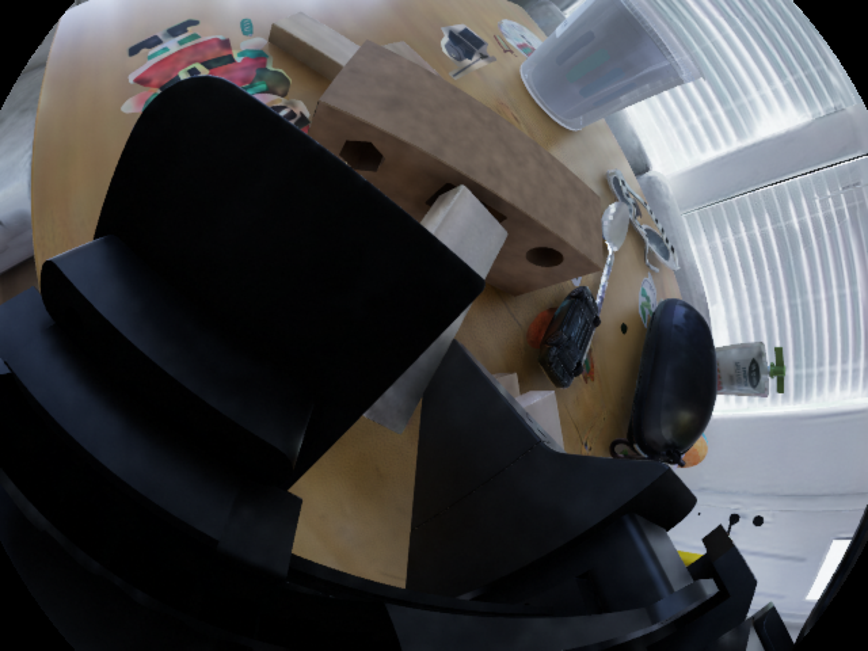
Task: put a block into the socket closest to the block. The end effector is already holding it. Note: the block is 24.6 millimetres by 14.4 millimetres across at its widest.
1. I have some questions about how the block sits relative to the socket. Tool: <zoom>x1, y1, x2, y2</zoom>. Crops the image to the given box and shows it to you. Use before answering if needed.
<zoom>400, 120, 560, 280</zoom>
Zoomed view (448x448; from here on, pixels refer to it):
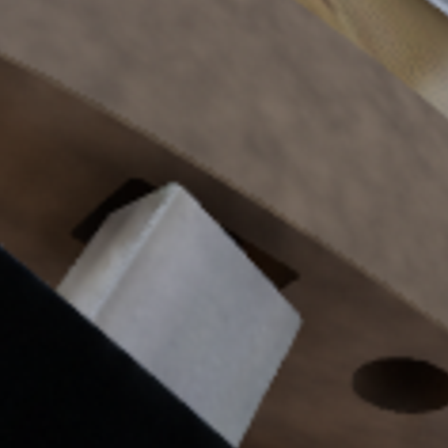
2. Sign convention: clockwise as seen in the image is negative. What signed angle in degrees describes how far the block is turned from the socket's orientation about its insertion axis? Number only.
-8
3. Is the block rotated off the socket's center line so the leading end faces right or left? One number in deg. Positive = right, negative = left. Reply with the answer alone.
16
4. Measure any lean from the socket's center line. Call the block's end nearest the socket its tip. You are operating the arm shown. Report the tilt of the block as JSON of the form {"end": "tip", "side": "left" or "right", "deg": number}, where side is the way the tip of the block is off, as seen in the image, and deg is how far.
{"end": "tip", "side": "right", "deg": 16}
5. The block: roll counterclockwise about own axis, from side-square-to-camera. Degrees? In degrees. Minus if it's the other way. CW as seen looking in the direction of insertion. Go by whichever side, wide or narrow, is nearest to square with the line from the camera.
-26
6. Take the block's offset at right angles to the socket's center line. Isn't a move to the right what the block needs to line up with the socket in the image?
No
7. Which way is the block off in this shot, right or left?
It's off to the right.
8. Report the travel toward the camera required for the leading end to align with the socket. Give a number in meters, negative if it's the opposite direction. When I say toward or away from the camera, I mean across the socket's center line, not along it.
-0.0042
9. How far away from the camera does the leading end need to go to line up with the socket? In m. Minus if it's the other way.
0.0042
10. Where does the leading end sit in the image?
(206, 266)
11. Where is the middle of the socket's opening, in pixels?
(184, 253)
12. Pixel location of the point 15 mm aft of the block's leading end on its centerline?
(153, 353)
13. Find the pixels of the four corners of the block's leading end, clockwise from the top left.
(106, 214), (177, 180), (306, 321), (230, 339)
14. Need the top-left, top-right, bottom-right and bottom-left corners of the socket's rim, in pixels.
(66, 234), (133, 174), (303, 276), (226, 320)
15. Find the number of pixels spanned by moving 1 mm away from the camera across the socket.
4.5
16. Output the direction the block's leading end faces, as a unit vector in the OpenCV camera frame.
[0.47, -0.84, 0.28]
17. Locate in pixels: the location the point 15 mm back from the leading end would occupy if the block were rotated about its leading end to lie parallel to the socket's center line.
(187, 366)
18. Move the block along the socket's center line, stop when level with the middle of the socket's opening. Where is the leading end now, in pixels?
(211, 239)
